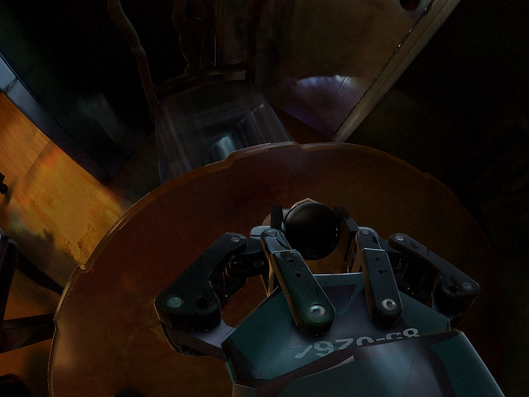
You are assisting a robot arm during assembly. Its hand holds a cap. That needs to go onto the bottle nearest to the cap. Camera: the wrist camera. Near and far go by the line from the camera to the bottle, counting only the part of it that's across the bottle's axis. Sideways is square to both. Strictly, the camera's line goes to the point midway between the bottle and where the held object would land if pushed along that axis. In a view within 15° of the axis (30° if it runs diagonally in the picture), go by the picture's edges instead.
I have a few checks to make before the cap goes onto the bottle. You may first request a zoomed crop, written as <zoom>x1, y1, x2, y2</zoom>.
<zoom>230, 170, 370, 310</zoom>
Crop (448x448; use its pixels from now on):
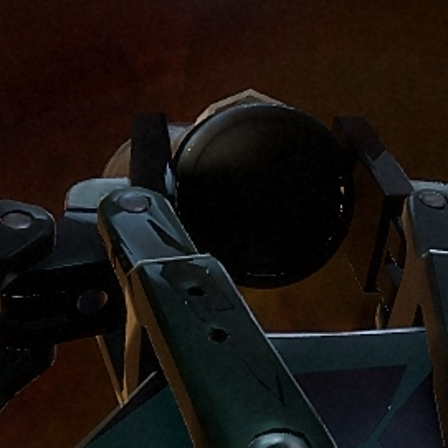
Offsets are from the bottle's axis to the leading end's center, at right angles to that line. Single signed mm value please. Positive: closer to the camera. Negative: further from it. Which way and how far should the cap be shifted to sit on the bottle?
-17.9
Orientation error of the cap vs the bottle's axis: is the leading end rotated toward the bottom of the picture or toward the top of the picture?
up
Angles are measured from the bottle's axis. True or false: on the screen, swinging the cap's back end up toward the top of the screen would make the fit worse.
False
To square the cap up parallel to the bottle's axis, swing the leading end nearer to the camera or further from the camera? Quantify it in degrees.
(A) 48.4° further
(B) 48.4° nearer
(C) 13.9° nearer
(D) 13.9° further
C
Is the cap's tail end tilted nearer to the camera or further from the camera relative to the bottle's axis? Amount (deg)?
13.9° nearer
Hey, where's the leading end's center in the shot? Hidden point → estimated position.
(249, 188)
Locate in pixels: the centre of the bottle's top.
(253, 146)
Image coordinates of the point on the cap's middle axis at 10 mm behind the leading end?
(259, 193)
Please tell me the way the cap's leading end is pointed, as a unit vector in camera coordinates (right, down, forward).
[-0.02, 0.04, 1.00]
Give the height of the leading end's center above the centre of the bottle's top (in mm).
28.4
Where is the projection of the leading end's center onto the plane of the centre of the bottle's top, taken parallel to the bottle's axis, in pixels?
(212, 208)
